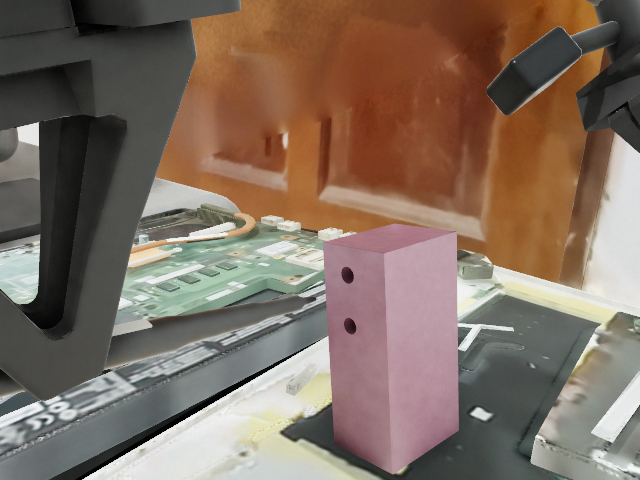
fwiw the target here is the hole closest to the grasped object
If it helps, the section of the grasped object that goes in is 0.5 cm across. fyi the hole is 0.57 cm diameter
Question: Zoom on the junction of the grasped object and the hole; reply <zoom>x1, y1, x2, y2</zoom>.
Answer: <zoom>210, 170, 400, 360</zoom>
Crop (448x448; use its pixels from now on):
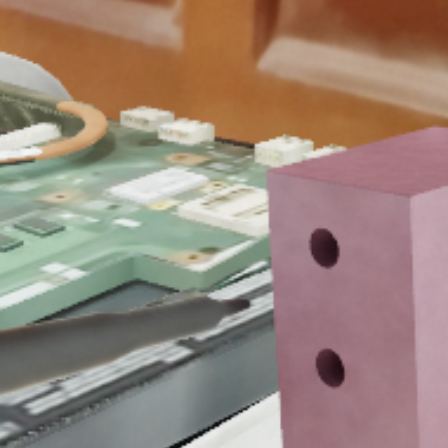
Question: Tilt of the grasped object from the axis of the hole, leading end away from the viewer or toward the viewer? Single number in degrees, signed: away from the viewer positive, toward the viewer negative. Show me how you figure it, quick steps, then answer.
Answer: Leading end at (246, 303)
30 mm back along its center line: (58, 349)
If it were straight, that would be at (58, 367)
The difference has a component of 4.1 px toward the viewer
At about 4.43 px/mm, that's 4.1 / 4.43 = 0.9 mm
Its rear end leans asin(0.9 / 30) = 2° that way, so its leading end points away from the viewer
Final answer: 2
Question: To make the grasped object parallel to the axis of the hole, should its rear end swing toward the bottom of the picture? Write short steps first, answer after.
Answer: Leading end at (246, 303)
30 mm back along its center line: (58, 349)
If it were straight, that would be at (58, 367)
The difference has a component of 17.5 px toward the top of the picture
At about 8.51 px/mm, that's 17.5 / 8.51 = 2.1 mm
Its rear end leans asin(2.1 / 30) = 4° that way, so its leading end points toward the bottom of the picture
Final answer: yes
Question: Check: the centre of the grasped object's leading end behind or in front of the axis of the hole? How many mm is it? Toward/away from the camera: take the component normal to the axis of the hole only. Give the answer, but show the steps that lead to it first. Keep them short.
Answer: Leading end at (246, 303), hole at (324, 248)
Gap along the axis ≈ 15.2 mm
Pushed straight in, it lands at (327, 276)
Its miss has a component of 5.8 px away from the viewer
Scale that way ≈ 4.85 px/mm
Offset = 5.8 / 4.85 = 1.2 mm
Final answer: behind, 1.2 mm
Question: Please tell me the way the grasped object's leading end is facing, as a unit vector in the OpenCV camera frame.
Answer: [0.73, -0.11, 0.67]
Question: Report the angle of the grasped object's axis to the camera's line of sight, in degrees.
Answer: 49°
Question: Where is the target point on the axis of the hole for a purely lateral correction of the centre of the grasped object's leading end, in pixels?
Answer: (242, 274)
